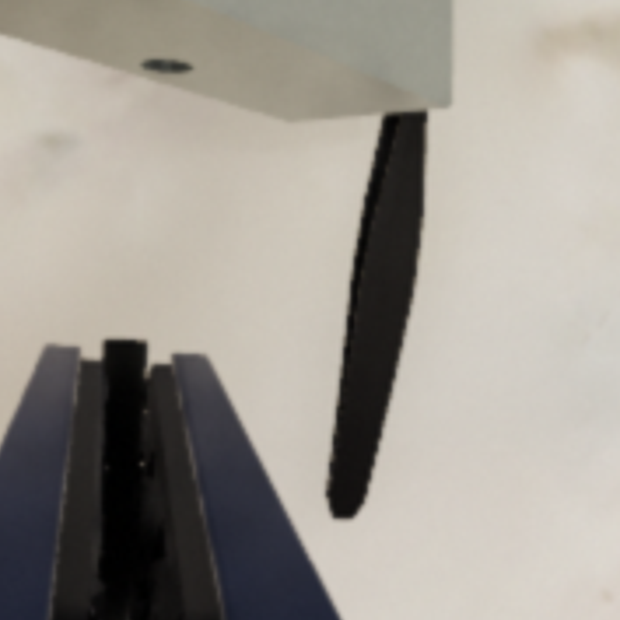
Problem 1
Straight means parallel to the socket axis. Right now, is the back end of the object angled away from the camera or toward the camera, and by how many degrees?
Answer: Toward the camera, 5 degrees

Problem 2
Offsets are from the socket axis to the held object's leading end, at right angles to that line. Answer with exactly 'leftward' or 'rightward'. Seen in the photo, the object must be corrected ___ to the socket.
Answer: rightward

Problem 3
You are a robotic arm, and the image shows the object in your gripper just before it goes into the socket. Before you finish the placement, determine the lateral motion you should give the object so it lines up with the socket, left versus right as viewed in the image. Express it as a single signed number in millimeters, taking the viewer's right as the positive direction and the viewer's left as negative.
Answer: +2.1 mm
